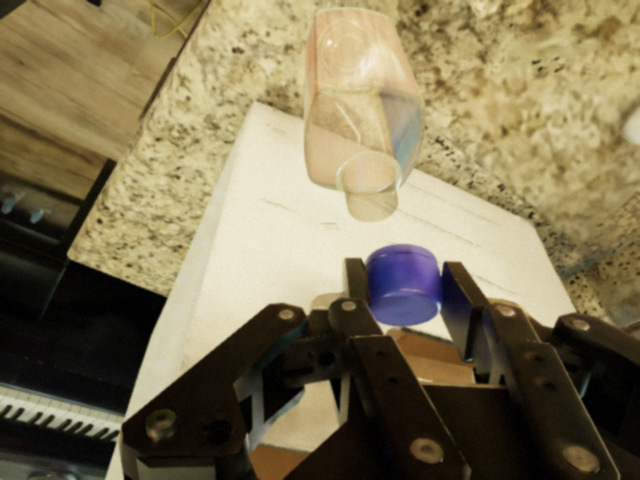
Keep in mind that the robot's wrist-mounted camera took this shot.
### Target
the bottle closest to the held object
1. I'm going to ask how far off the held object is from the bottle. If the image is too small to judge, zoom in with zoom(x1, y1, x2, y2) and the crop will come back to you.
zoom(300, 150, 490, 340)
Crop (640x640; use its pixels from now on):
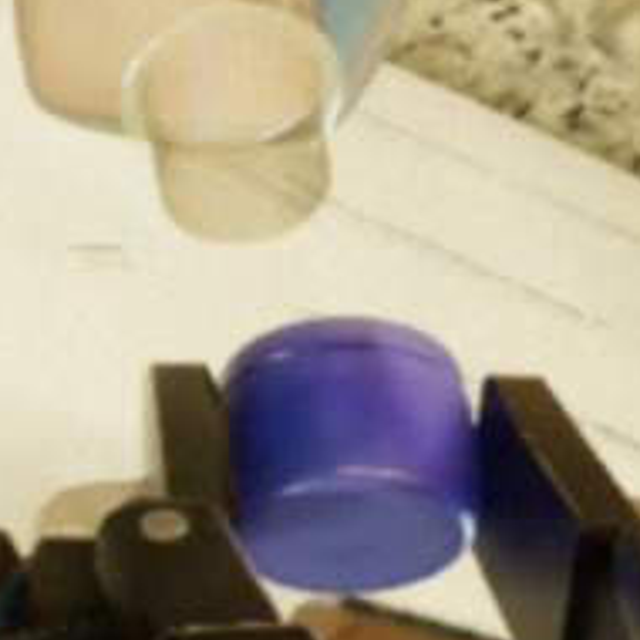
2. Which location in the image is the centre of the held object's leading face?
(336, 385)
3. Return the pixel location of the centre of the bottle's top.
(244, 184)
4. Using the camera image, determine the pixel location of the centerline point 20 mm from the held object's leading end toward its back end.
(348, 531)
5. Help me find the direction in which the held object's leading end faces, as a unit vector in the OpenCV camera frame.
[0.04, -0.80, 0.60]
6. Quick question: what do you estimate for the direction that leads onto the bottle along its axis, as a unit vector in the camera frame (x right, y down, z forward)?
[-0.02, -0.71, 0.70]
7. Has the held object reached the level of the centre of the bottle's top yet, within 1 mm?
No
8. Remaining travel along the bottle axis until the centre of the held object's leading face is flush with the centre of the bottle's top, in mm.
30.9 mm
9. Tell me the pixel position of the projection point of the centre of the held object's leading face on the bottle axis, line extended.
(272, 353)
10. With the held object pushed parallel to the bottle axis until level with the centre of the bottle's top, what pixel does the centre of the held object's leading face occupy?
(302, 216)
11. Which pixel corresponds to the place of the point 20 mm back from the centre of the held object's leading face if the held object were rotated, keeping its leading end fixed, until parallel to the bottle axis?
(362, 519)
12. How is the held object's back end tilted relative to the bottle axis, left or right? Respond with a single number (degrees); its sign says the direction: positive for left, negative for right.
5
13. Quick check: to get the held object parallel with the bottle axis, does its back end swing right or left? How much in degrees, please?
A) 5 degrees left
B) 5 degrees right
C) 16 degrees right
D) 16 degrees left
B
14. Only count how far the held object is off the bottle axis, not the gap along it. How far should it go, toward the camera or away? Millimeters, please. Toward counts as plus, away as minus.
+7.7 mm
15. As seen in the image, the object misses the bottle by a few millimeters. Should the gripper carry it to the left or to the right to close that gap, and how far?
To the left, 6.9 mm
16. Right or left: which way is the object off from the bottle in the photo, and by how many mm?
Right, 6.9 mm
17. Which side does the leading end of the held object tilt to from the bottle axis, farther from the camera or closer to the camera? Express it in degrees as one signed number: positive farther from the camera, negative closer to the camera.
-7
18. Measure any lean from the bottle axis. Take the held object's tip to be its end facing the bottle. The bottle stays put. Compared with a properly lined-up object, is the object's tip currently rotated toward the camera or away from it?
The tip is rotated 7° toward the camera.
